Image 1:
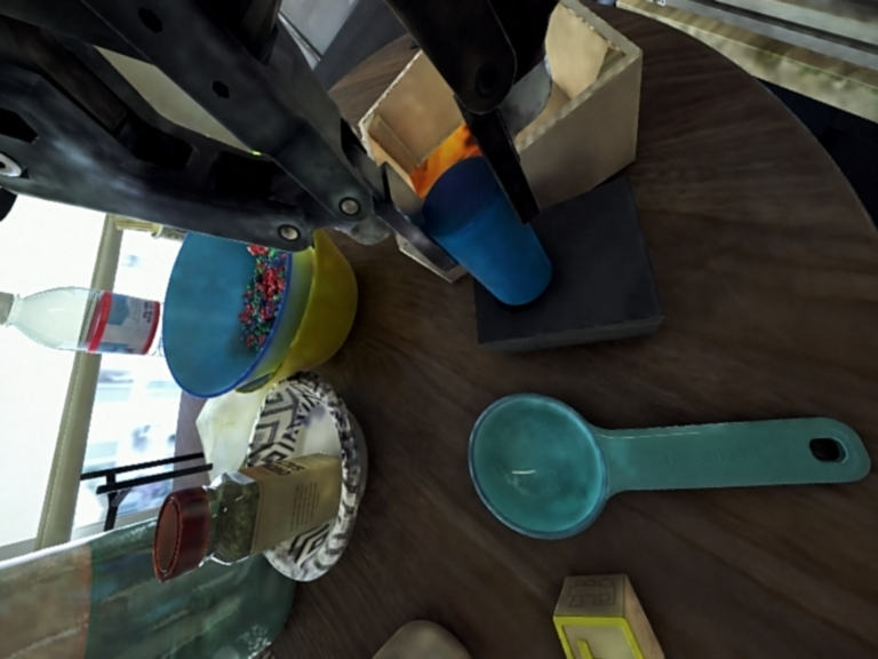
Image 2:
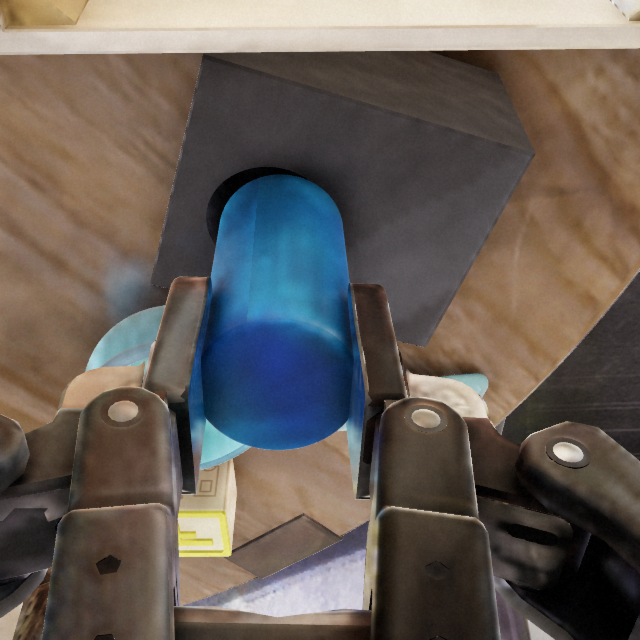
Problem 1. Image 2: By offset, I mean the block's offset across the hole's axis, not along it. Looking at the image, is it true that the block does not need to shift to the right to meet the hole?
Yes
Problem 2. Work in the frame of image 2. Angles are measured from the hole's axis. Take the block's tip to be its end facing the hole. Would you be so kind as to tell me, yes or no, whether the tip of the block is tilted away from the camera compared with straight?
Yes
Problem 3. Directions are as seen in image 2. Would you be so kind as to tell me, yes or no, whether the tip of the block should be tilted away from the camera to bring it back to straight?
No
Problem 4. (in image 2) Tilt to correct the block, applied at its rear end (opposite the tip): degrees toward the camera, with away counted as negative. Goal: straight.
-7°
